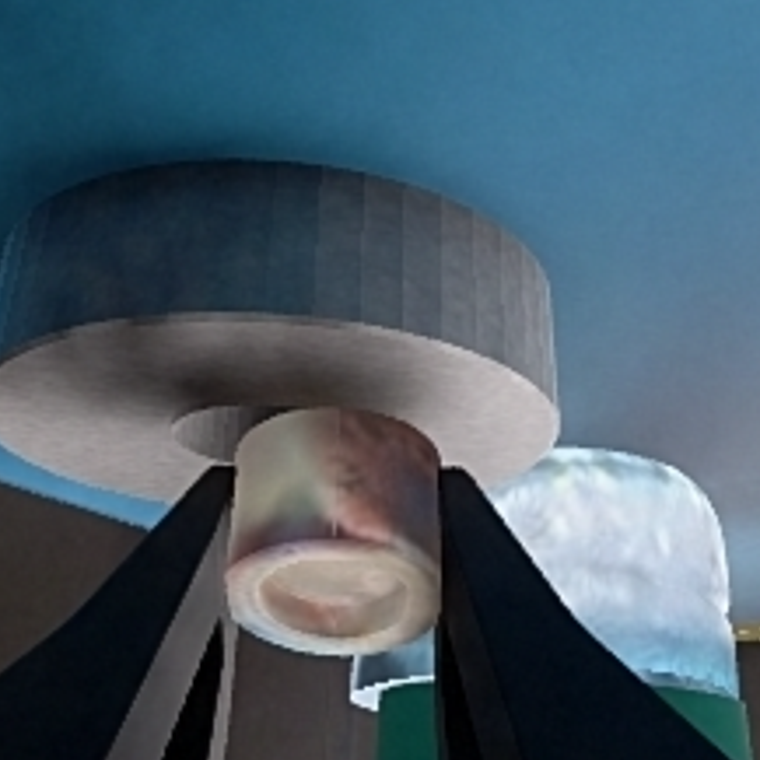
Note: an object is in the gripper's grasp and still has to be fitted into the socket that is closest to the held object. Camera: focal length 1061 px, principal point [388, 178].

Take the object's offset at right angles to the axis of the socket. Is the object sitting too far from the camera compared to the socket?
No
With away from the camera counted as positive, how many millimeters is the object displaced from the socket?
-9.4 mm
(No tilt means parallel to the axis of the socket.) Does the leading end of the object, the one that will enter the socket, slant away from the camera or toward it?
away
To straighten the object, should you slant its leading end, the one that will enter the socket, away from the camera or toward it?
toward
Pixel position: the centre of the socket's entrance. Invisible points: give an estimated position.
[269, 439]
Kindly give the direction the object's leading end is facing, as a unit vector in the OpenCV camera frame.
[0.01, -0.69, 0.73]
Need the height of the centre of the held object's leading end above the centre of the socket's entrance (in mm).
5.6 mm
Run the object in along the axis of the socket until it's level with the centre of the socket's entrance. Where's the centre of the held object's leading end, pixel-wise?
[340, 414]
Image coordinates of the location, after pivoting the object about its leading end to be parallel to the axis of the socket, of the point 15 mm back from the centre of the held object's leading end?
[332, 615]
